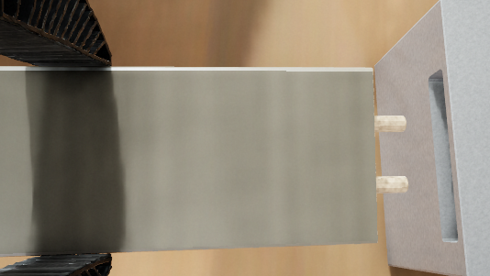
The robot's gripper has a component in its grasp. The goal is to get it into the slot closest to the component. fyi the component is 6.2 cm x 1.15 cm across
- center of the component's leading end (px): (405,153)
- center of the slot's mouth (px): (442,154)
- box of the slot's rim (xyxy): [427, 67, 458, 242]
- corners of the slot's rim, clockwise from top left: (427,77), (442,67), (458,242), (442,241)
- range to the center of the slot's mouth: 22.2 cm
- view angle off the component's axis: 70 degrees
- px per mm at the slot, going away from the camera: 1.1
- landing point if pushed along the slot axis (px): (450,153)
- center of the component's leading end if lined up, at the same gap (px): (398,155)
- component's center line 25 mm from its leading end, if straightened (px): (338,154)
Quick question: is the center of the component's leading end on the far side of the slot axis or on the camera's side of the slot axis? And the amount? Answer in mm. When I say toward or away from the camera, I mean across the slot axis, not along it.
camera's side, 7.1 mm
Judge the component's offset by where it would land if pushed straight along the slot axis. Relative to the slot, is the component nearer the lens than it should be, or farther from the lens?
Nearer
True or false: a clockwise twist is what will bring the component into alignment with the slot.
False
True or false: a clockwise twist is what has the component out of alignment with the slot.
True
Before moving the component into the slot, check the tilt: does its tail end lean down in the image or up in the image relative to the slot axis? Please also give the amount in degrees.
0 degrees
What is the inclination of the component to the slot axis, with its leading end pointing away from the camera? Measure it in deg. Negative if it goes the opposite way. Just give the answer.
0
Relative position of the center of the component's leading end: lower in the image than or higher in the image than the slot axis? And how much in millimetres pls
higher, 0.5 mm
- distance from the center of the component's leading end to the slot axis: 7.1 mm
